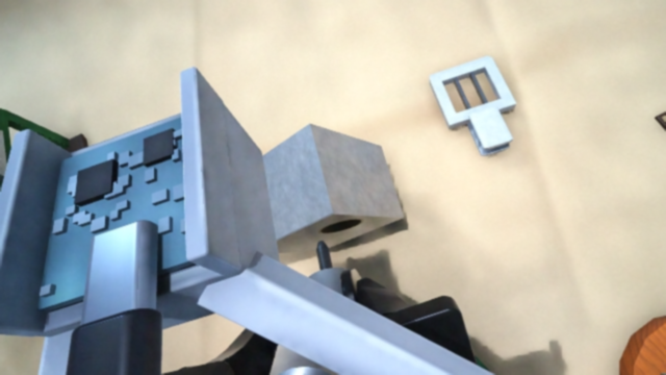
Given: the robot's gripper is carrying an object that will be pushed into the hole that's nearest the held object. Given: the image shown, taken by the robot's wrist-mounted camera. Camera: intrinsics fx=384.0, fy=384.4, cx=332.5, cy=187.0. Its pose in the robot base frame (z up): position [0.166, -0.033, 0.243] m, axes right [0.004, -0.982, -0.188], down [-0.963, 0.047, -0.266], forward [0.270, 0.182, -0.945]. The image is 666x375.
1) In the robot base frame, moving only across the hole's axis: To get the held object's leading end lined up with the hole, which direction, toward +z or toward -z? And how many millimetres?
-z, 6.5 mm
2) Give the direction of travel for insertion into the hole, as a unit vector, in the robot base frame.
[0.97, 0.25, 0.00]
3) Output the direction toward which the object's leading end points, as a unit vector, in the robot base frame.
[0.94, 0.26, -0.23]
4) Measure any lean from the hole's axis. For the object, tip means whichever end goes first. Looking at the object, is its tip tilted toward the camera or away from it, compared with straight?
away
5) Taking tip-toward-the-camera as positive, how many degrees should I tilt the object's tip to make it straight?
13.2 degrees
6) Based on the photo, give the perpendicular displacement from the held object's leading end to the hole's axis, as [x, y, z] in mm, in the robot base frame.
[2.7, -10.3, -6.5]
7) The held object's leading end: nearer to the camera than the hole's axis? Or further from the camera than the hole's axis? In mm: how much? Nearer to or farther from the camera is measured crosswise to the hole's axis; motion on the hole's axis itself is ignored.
Unclear from this view: probably between 11.0 mm nearer and 0.0 mm. A closer look or another angle would help.
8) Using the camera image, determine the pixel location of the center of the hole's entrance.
[341, 226]
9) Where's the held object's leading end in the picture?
[320, 241]
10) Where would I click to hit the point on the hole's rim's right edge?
[361, 221]
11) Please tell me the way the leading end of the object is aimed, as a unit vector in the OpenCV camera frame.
[-0.21, -0.83, 0.52]
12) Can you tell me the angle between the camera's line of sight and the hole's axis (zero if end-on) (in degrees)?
78.0°
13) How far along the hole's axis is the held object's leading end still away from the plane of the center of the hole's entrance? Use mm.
5.8 mm
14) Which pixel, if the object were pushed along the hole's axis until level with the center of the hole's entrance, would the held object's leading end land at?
[318, 230]
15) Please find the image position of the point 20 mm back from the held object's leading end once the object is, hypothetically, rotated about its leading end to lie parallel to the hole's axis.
[330, 282]
